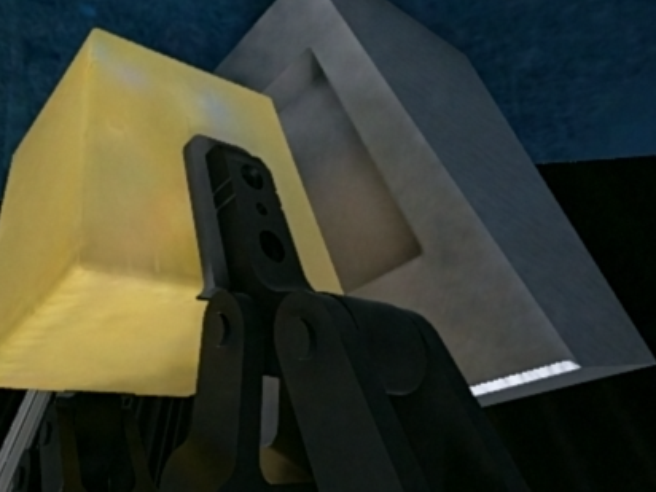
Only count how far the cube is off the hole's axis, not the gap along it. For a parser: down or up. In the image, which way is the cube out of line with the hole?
down
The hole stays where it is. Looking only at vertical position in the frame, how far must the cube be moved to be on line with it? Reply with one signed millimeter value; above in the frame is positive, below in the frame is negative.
+18 mm
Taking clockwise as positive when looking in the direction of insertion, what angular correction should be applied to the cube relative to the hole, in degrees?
2°
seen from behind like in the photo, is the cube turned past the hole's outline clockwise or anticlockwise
anticlockwise
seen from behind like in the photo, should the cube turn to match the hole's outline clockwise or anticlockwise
clockwise
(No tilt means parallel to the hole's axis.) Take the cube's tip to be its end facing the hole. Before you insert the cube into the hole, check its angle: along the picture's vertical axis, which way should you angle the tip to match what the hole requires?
Up
